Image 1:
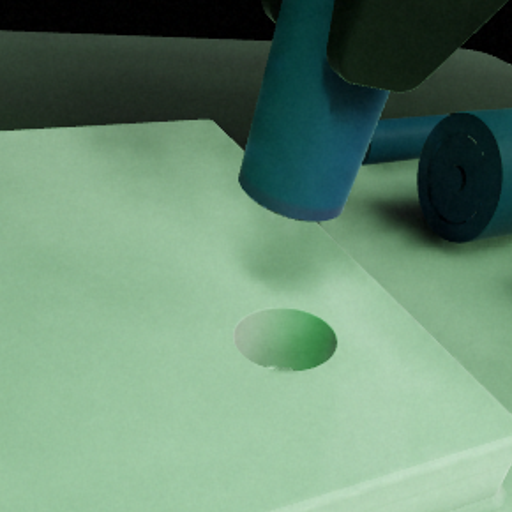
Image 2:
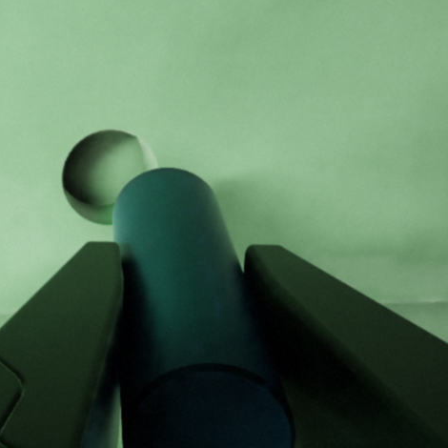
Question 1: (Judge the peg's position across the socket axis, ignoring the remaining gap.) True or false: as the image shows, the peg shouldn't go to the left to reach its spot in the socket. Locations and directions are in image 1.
True
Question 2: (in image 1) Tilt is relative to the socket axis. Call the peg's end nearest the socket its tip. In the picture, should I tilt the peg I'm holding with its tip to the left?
No
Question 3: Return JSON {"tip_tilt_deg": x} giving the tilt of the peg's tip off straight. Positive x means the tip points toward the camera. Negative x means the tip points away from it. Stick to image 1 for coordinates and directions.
{"tip_tilt_deg": -2}
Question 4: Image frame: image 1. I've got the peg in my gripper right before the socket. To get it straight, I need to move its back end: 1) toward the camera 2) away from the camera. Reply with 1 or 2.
2
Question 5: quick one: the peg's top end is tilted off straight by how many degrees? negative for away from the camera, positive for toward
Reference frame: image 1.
+2°
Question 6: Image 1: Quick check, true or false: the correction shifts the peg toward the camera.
True
